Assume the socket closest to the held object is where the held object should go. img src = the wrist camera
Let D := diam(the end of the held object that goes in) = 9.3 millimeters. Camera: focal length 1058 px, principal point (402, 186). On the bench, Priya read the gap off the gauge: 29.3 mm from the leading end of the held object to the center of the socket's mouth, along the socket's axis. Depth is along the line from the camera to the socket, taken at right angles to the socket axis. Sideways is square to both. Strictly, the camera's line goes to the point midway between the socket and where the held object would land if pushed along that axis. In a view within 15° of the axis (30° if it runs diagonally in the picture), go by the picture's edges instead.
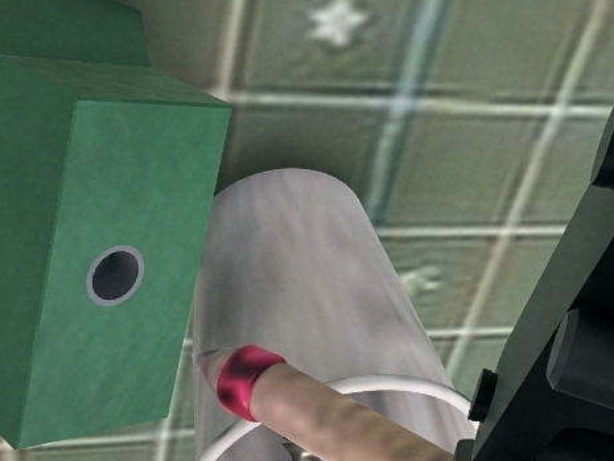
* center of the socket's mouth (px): (115, 275)
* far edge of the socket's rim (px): (132, 287)
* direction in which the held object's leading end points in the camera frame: [-0.79, -0.29, 0.55]
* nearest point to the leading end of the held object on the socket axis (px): (204, 337)
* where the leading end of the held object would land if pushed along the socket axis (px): (105, 290)
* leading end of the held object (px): (193, 353)
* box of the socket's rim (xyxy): [91, 251, 138, 300]
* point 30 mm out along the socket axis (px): (206, 339)
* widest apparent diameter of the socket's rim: 55 px
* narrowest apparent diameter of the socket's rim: 41 px
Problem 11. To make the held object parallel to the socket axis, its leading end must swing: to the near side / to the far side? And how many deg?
far side, 4 degrees
